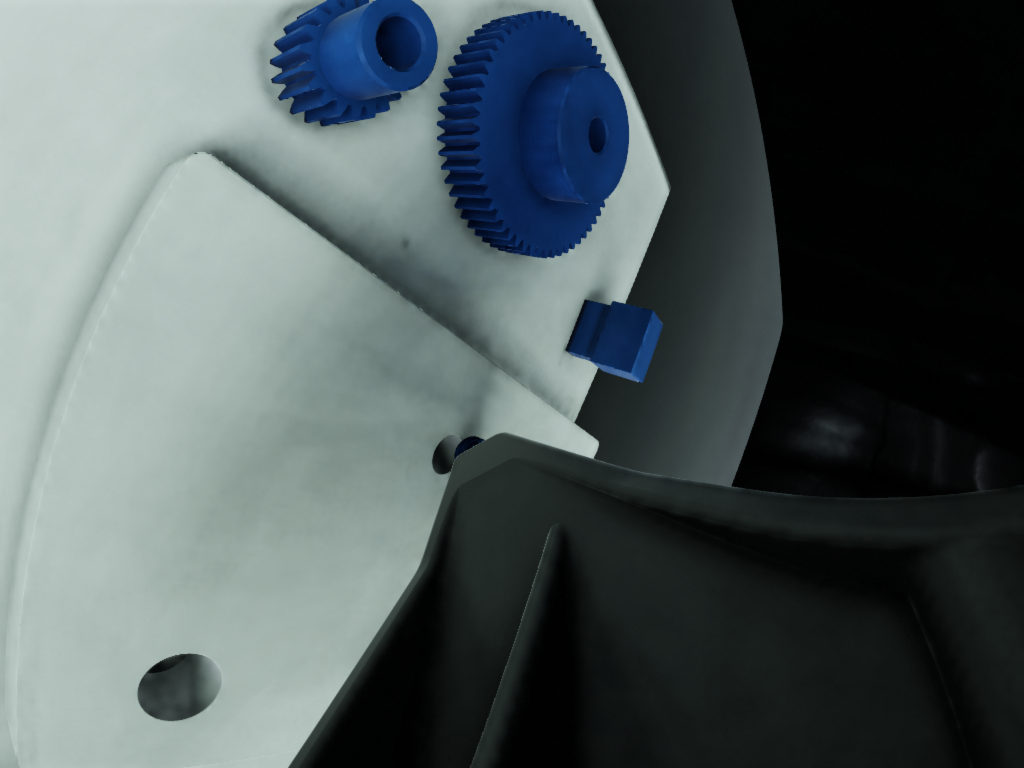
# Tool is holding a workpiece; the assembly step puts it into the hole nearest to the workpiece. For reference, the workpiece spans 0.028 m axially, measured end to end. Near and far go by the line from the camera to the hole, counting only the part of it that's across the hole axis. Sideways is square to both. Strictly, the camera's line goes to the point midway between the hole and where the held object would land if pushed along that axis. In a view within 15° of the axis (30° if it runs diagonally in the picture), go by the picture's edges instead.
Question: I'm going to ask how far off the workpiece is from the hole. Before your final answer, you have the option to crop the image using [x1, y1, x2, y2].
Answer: [410, 410, 510, 510]
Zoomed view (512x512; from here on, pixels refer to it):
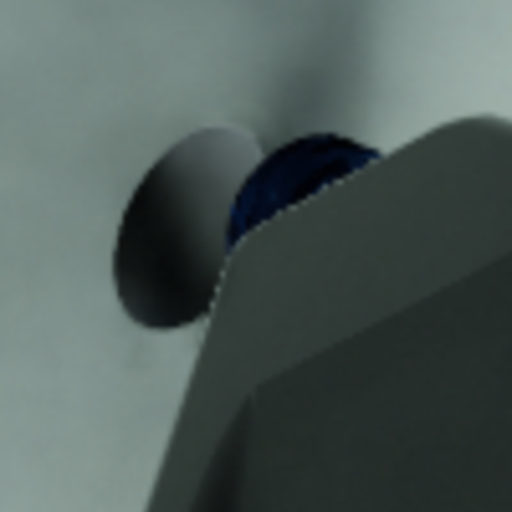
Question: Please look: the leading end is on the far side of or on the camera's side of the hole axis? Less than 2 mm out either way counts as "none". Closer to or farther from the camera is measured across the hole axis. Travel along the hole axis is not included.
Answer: far side
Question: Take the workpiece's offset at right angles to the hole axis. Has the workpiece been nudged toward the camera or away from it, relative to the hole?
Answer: Away from it
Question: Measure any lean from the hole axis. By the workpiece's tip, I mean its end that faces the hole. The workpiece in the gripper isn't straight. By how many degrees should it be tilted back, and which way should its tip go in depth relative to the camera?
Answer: 25°, tip toward the camera
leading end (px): (307, 223)
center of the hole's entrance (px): (195, 229)
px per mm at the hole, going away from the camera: 14.5
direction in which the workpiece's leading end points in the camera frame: [-0.52, -0.11, 0.85]
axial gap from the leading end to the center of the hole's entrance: 2.3 mm
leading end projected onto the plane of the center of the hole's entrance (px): (268, 204)
